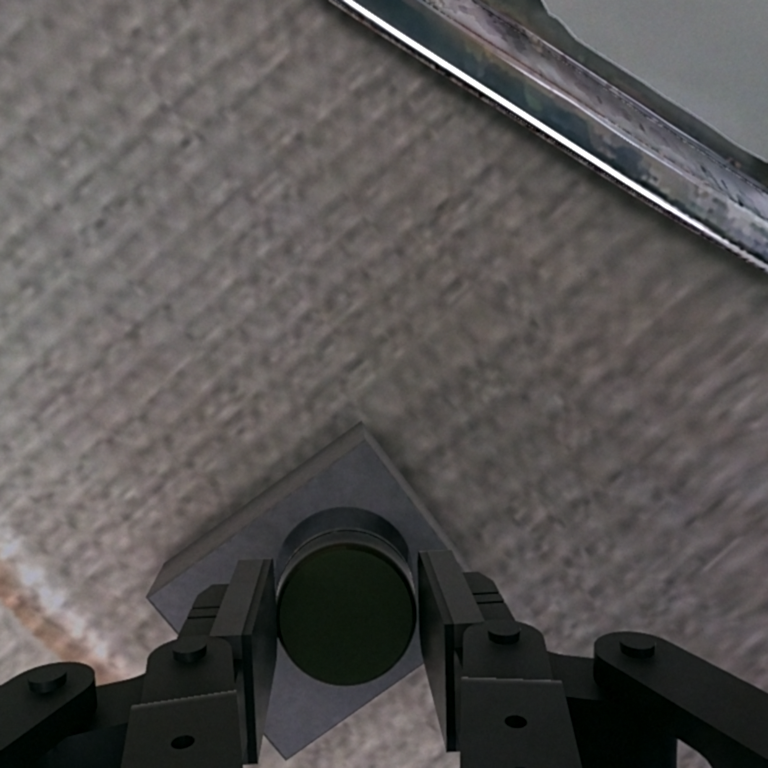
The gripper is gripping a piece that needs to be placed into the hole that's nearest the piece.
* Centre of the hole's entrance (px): (344, 572)
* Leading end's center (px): (346, 595)
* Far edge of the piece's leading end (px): (350, 663)
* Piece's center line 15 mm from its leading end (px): (346, 612)
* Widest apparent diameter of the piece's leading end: 138 px
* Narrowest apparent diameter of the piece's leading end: 135 px
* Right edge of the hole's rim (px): (412, 567)
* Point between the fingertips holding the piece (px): (347, 612)
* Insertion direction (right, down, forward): [-0.08, -0.16, 0.98]
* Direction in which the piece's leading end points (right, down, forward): [-0.05, 0.04, 1.00]
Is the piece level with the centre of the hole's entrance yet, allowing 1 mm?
No
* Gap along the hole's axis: 20.1 mm
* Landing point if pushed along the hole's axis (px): (344, 561)
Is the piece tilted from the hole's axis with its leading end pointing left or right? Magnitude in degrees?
Right, 1 degree
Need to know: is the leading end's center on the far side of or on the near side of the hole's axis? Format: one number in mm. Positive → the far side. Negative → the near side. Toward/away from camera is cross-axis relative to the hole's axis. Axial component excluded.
-3.2
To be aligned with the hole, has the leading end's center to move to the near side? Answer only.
No
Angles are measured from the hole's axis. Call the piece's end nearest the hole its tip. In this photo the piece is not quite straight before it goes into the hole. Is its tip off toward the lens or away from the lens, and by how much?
Away from the lens, 11°
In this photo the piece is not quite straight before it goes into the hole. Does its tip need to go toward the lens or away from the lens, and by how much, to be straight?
Toward the lens, 11°
